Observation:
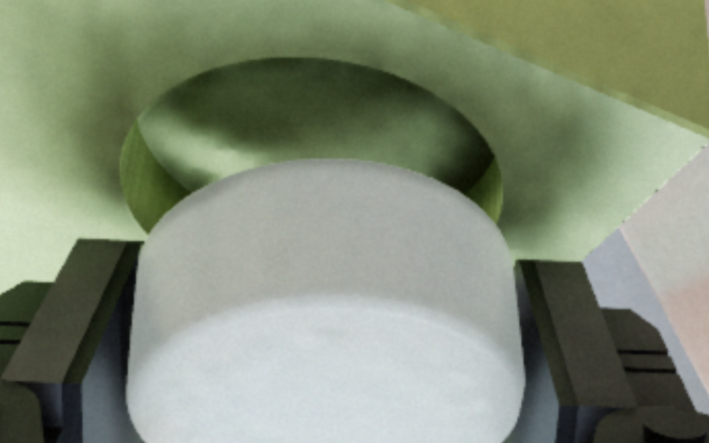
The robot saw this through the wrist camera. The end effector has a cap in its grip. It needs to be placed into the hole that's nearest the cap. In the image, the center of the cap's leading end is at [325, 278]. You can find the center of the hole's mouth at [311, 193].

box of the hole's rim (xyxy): [119, 57, 502, 304]
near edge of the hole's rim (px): [323, 58]
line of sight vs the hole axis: 51°
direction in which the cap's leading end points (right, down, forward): [-0.04, -0.80, 0.59]
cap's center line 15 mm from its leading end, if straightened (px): [314, 401]
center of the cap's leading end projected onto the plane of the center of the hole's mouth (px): [331, 216]
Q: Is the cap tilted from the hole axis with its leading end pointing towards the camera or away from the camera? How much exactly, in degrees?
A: away, 1°
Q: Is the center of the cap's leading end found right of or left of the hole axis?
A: right
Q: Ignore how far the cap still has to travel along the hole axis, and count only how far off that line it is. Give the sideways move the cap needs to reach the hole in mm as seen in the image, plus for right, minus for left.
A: -2.3 mm
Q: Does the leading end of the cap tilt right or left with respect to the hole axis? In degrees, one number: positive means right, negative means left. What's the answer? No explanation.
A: -5
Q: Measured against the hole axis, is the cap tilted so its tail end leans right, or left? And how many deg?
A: right, 5°
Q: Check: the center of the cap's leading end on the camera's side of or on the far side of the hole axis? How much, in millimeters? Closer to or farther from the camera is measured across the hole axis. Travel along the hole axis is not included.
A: far side, 3.5 mm
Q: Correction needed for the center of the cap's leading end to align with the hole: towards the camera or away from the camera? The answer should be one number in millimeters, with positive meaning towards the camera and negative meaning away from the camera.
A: 3.5
